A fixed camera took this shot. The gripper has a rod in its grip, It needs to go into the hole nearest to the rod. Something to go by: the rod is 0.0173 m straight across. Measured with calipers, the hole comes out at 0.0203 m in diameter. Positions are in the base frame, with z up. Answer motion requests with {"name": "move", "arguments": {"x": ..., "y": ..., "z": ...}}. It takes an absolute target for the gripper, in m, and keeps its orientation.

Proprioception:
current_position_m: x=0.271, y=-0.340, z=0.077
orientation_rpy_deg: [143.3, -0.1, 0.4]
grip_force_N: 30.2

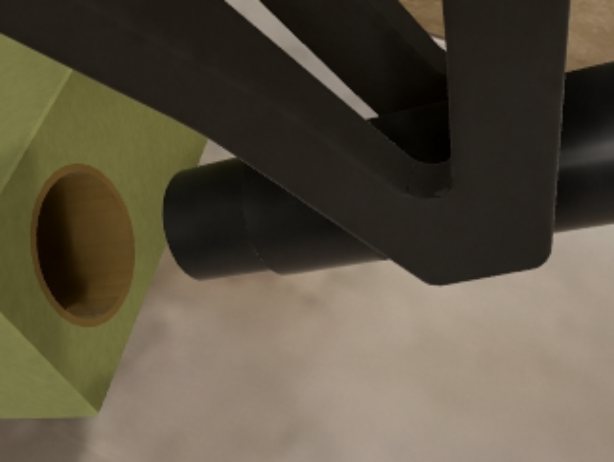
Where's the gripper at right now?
x=0.271, y=-0.340, z=0.077
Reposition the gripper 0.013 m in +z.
{"name": "move", "arguments": {"x": 0.271, "y": -0.340, "z": 0.090}}
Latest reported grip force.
30.2 N
